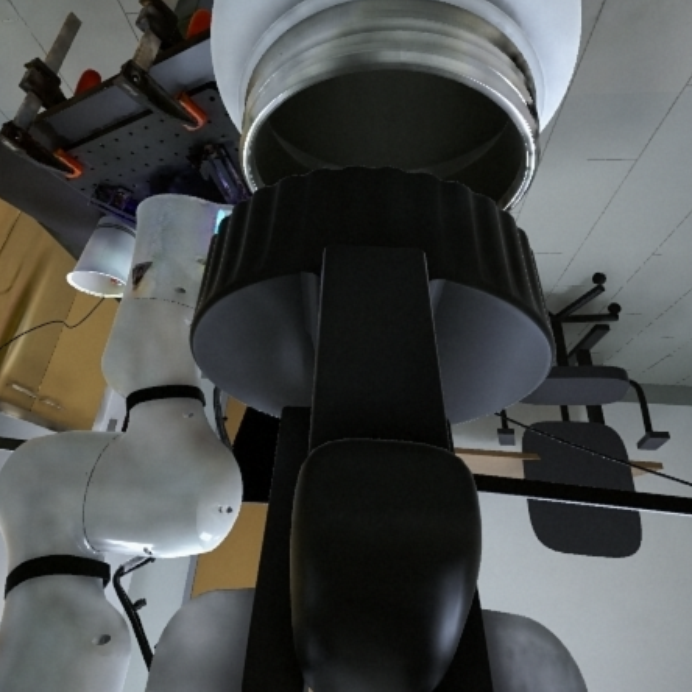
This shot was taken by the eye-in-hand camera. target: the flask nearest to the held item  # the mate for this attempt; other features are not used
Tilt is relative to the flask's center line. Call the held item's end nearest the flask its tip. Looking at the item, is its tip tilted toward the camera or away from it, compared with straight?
away

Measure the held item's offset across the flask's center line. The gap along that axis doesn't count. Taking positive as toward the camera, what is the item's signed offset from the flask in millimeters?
-13 mm
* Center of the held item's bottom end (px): (365, 280)
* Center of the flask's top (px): (383, 181)
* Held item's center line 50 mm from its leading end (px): (356, 541)
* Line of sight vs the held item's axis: 54 degrees
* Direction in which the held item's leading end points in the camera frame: [0.09, -0.76, 0.64]
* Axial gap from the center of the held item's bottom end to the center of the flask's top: 0.017 m
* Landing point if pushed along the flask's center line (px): (368, 216)
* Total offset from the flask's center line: 0.014 m
